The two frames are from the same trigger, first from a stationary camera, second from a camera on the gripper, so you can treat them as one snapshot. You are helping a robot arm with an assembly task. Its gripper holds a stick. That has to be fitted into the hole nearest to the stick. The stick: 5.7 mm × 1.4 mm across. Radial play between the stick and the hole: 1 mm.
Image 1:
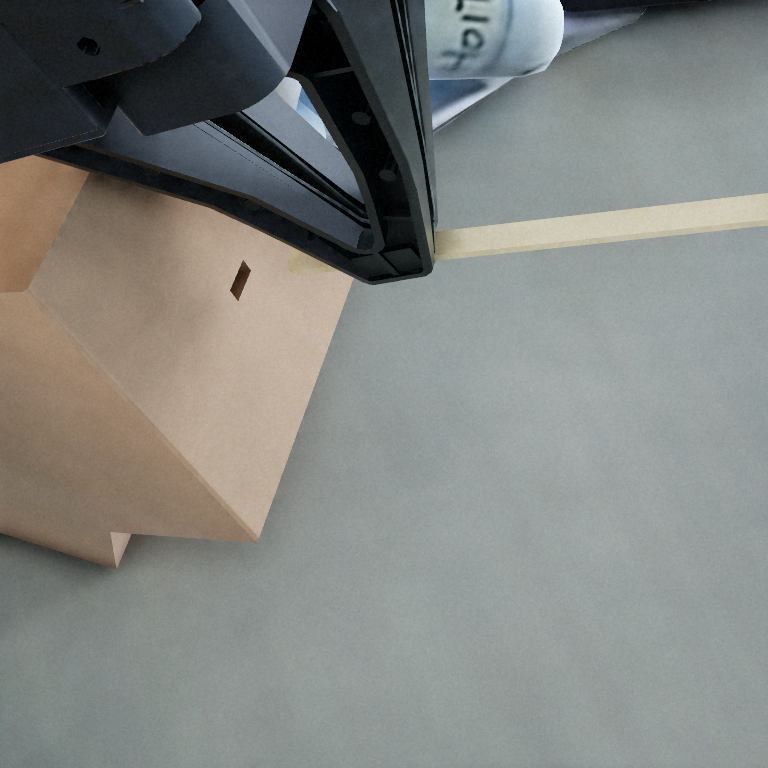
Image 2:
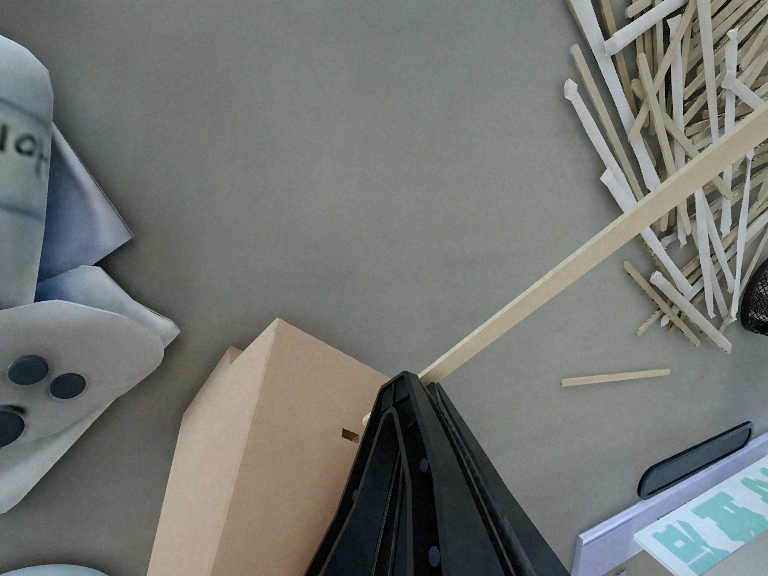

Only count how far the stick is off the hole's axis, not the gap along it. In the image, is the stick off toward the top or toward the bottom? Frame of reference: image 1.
Top

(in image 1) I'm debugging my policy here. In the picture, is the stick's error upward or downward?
Upward

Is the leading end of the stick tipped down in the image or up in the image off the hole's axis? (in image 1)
Down

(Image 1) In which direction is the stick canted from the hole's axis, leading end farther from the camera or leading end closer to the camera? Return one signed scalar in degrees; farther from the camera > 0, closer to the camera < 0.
-4

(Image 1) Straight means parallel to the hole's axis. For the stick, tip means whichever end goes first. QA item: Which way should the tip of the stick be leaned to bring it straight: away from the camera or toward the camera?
The tip should be leaned 4° away from the camera.
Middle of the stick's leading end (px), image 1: (289, 262)
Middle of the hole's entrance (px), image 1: (240, 280)
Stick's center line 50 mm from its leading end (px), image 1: (544, 234)
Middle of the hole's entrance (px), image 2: (350, 435)
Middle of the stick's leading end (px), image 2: (366, 425)
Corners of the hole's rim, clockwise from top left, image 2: (342, 427), (359, 434), (359, 444), (341, 437)
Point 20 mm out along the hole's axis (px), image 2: (389, 411)
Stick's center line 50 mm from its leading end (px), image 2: (479, 339)
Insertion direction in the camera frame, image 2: [-0.68, 0.59, 0.44]
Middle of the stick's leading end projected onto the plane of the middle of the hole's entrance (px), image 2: (345, 438)
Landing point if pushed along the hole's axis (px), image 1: (240, 264)

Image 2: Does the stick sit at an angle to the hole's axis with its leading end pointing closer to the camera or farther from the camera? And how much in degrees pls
Farther, 3°

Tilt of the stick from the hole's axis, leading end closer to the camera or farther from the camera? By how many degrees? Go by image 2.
Farther, 3°

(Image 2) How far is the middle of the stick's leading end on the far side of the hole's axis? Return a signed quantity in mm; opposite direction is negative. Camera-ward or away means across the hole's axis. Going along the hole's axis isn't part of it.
-3.0

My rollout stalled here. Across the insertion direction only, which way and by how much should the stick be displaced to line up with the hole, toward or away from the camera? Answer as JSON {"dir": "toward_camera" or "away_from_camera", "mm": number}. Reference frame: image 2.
{"dir": "away_from_camera", "mm": 3.0}
